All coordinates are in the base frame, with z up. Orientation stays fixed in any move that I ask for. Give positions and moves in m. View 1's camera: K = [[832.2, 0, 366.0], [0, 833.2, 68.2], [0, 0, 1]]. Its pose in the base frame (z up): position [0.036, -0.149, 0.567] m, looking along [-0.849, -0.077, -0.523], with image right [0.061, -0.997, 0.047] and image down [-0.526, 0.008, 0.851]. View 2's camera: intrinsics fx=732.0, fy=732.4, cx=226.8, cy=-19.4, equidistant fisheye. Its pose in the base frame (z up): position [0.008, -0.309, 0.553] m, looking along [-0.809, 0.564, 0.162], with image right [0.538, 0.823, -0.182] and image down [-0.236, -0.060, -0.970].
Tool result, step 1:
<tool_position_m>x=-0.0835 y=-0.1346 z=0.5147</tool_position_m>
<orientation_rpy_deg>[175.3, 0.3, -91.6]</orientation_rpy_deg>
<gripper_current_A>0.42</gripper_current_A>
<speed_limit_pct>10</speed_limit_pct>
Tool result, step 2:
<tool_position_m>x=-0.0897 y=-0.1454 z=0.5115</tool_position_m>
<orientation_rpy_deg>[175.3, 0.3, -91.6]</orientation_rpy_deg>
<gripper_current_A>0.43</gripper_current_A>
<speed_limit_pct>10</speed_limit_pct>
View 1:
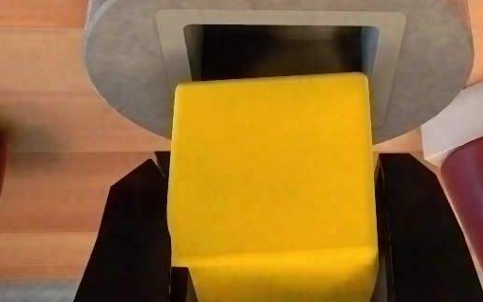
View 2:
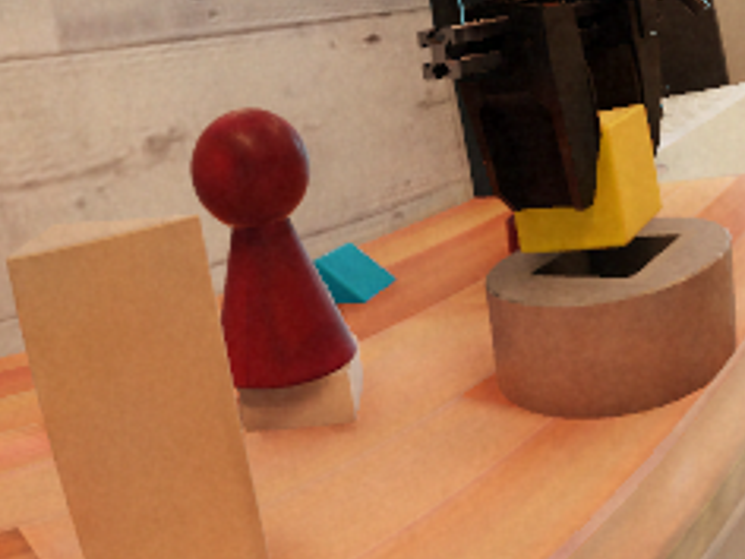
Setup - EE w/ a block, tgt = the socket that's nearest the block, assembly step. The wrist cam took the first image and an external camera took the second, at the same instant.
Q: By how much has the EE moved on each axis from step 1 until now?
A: x=-0.0062 y=-0.0108 z=-0.0032
